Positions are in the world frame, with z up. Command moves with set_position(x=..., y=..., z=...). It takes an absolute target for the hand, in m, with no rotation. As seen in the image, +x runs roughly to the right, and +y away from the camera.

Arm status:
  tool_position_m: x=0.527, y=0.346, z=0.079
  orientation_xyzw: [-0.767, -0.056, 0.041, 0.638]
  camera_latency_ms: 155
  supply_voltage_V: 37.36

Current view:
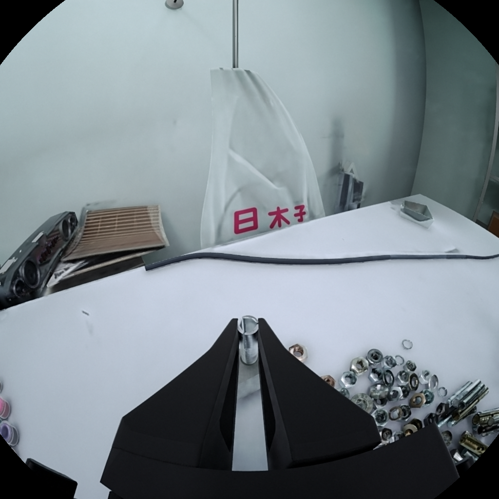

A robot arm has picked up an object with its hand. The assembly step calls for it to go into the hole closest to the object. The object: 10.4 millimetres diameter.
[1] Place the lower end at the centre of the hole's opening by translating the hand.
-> set_position(x=0.526, y=0.349, z=0.071)

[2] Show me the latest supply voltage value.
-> 37.36 V

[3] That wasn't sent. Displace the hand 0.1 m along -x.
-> set_position(x=0.427, y=0.346, z=0.079)
